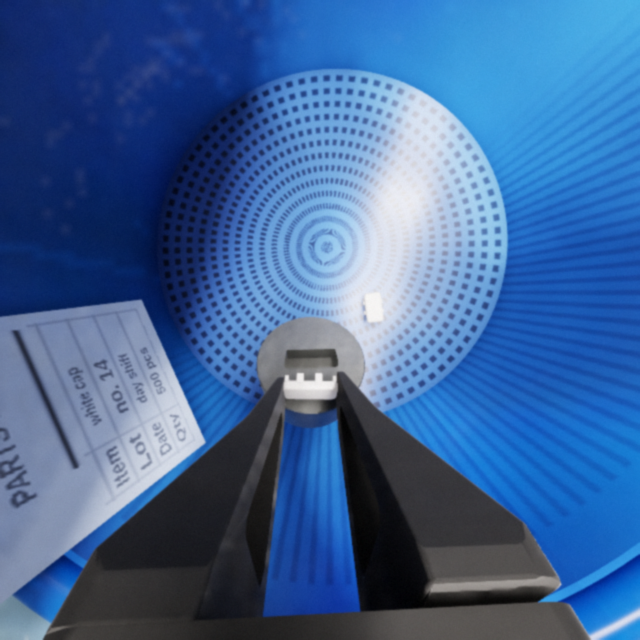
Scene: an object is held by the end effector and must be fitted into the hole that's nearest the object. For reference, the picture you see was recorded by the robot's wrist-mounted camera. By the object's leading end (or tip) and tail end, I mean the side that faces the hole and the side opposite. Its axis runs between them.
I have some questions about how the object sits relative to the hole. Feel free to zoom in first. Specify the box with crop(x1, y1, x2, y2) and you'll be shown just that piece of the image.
crop(220, 350, 390, 520)
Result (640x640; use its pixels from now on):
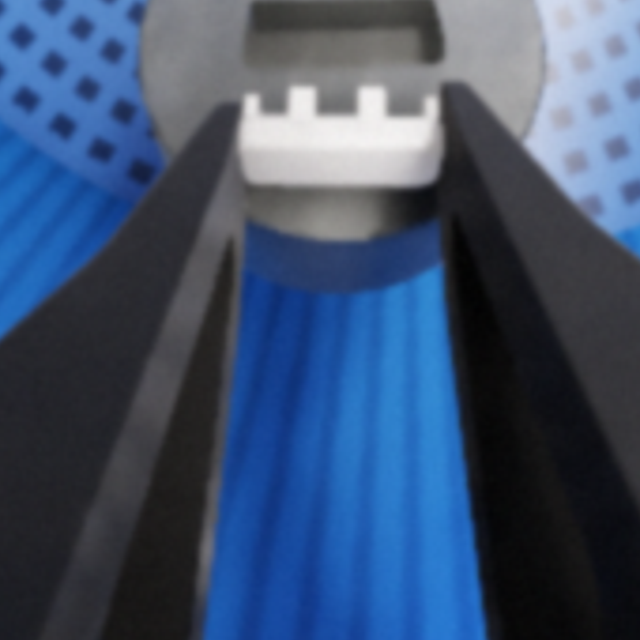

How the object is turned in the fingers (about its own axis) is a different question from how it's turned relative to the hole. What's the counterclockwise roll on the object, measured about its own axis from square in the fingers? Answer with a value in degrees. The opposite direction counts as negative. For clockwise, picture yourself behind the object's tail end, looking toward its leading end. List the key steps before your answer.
Across its leading end, its midline runs from (255, 162) to (425, 164)
Square in the fingers, that would run from (254, 164) to (425, 162)
So it's rolled about 1° clockwise
So: -1

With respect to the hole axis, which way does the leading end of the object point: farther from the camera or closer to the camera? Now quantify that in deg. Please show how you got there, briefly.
If it were straight, the object would be seen about 21° from end-on
It's seen about 20° from end-on
Its tail end leans 21 - 20 = 1° closer to the camera, so its leading end points farther from the camera
So: 1° farther

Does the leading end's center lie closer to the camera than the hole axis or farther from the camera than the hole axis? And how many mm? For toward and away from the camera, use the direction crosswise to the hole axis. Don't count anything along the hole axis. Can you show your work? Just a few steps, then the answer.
Leading end at (340, 163), hole at (344, 31)
Gap along the axis ≈ 1.1 mm
Pushed straight in, it lands at (340, 166)
Its miss has a component of 134.9 px closer to the camera
Scale that way ≈ 6.9 px/mm
Offset = 134.9 / 6.9 = 19.6 mm
So: 19.6 mm closer

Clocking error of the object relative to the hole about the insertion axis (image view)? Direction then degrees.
CW 3 deg

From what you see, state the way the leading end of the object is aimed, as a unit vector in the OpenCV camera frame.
[-0.03, 0.60, 0.80]

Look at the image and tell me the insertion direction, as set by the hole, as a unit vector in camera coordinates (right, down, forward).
[-0.05, 0.62, 0.79]

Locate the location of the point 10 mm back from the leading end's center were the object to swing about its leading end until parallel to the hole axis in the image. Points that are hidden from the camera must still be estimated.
(342, 131)
